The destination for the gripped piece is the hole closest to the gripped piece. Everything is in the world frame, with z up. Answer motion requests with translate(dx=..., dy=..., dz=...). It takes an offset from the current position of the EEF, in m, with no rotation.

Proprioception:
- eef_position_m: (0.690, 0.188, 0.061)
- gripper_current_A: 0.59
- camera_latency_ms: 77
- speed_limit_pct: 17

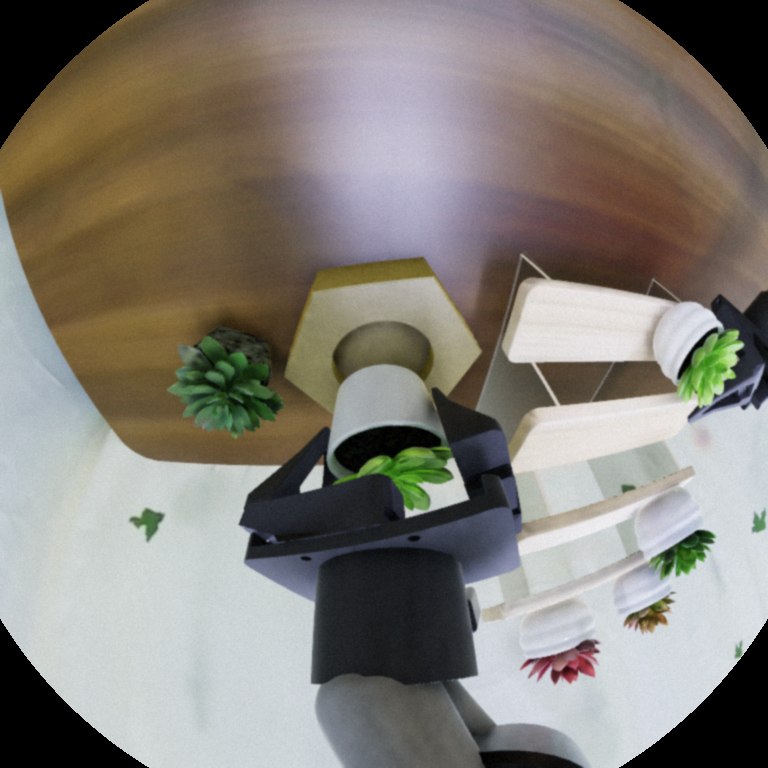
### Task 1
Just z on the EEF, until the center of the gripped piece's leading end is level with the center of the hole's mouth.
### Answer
translate(dx=0.000, dy=0.000, dz=-0.011)
